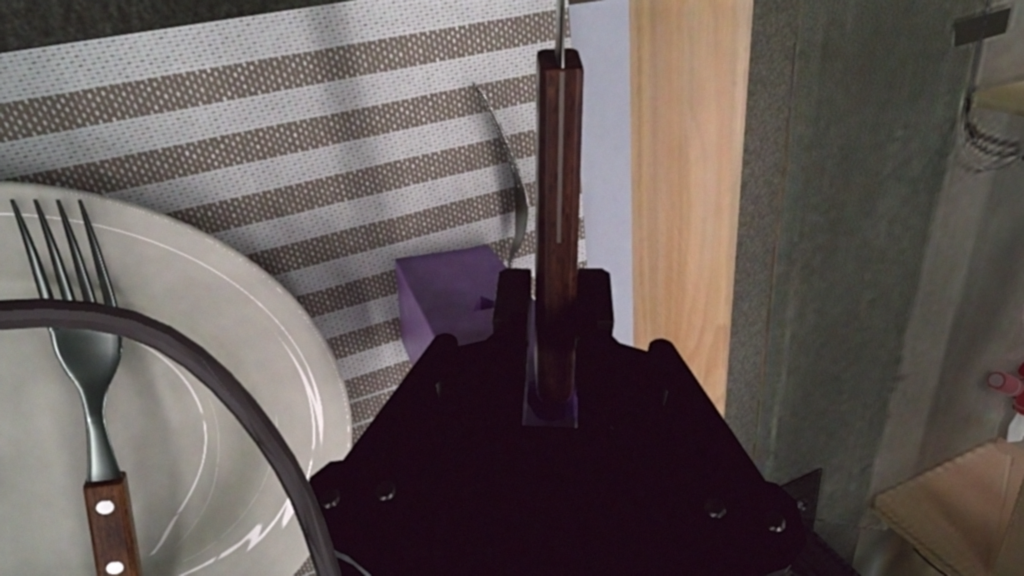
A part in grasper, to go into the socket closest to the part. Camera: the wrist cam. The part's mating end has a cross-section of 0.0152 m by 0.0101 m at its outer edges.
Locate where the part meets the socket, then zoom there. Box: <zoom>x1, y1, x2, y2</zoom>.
<zoom>430, 210, 700, 480</zoom>
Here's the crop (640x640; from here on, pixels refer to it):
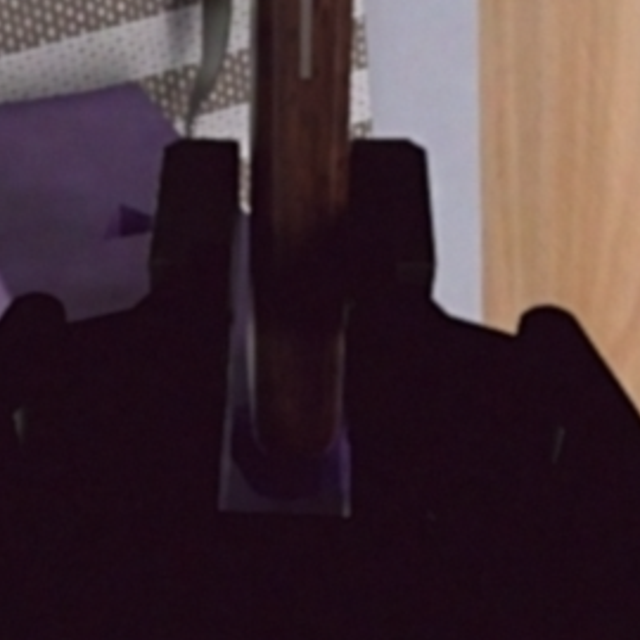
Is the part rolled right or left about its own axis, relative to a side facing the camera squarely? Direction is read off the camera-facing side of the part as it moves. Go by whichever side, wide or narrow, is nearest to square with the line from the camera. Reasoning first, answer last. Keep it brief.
Across its leading end, its midline runs from (256,424) to (327,422)
Square to the camera, that would run from (256,422) to (327,424)
So it's rolled about 5° right
Final answer: right
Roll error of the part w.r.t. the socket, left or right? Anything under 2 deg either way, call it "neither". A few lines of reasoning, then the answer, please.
Across its leading end, its midline runs from (256,424) to (327,422)
Matched to the socket, that would run from (259,433) to (324,414)
So it's rolled about 19° left
Final answer: left
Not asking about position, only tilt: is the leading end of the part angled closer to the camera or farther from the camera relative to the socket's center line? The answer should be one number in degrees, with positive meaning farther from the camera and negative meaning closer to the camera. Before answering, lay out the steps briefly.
If it were straight, the part would be seen about 55° from end-on
It's seen about 44° from end-on
Its rear end leans 55 - 44 = 11° closer to the camera, so its leading end points farther from the camera
Final answer: 11
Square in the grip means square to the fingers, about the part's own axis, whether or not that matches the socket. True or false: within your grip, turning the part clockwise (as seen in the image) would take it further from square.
False
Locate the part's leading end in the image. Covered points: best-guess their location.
(292,423)
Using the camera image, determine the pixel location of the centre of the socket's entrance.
(288,445)
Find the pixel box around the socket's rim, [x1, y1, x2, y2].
[213, 395, 367, 500]
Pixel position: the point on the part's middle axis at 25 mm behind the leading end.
(296,264)
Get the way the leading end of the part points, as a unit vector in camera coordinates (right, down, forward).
[0.02, 0.80, 0.60]
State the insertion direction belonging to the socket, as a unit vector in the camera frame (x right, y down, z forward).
[0.00, 0.89, 0.45]
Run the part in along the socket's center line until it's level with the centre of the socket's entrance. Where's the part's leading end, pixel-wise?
(291,447)
